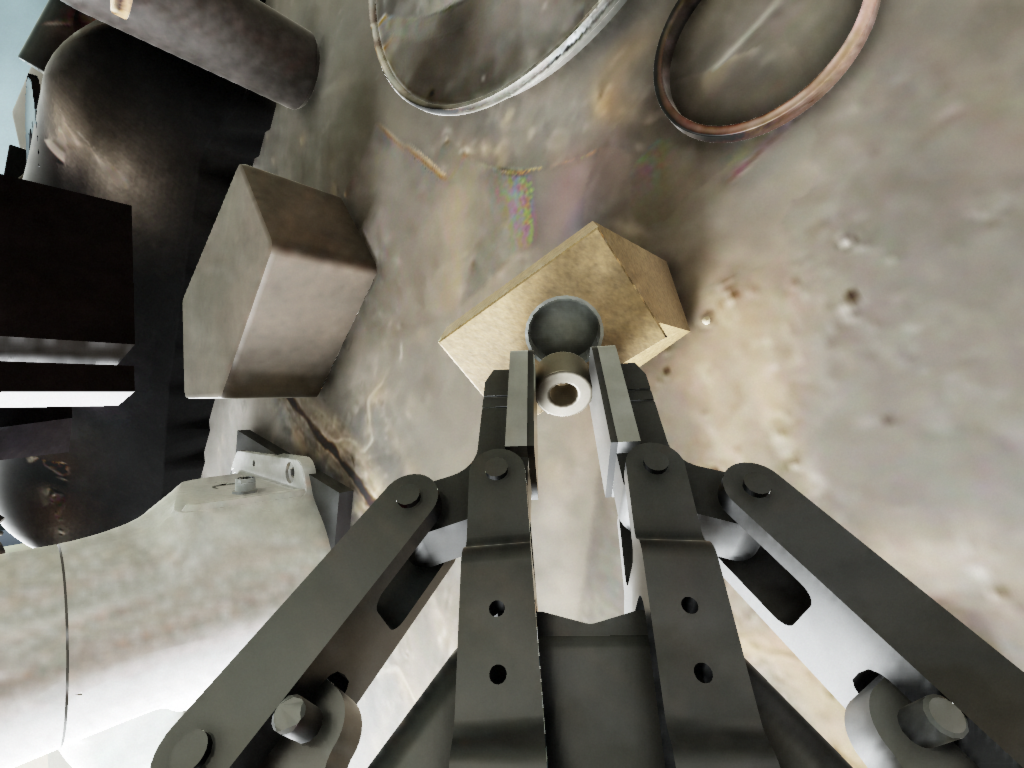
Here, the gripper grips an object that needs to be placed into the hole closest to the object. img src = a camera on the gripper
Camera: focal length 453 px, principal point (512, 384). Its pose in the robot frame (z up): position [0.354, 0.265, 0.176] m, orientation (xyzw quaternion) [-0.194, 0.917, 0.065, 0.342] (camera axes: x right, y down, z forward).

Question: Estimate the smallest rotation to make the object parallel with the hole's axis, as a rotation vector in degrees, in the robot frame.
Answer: [7, 5, 6]
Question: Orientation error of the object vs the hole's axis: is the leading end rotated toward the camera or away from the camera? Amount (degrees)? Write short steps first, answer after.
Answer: Leading end at (561, 374)
10 mm back along its center line: (563, 393)
If it were straight, that would be at (562, 388)
The difference has a component of 5.6 px away from the camera
At about 3.09 px/mm, that's 5.6 / 3.09 = 1.8 mm
Its tail end leans asin(1.8 / 10) = 10° that way, so its leading end points toward the camera
Answer: 10° toward
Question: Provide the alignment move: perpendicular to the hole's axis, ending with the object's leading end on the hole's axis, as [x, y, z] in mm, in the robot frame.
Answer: [1.0, -11.3, 3.9]
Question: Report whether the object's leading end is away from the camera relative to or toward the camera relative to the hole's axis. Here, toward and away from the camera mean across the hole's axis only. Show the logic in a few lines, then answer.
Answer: Leading end at (561, 374), hole at (564, 334)
Gap along the axis ≈ 2.9 mm
Pushed straight in, it lands at (561, 370)
Its miss has a component of 35.8 px away from the camera
Scale that way ≈ 3.01 px/mm
Offset = 35.8 / 3.01 = 11.9 mm
Answer: away
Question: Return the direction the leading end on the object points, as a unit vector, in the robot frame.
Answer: [0.70, -0.34, -0.62]
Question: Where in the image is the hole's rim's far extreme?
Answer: (567, 366)
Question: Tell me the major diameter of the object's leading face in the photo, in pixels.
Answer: 55
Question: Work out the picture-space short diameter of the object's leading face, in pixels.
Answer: 45
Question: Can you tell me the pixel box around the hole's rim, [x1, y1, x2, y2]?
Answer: [528, 298, 600, 367]
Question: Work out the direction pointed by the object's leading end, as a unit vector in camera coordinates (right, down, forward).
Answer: [0.03, -0.59, 0.81]
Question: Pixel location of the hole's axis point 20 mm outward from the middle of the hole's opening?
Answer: (567, 359)
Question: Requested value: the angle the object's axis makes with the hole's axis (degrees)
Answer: 10
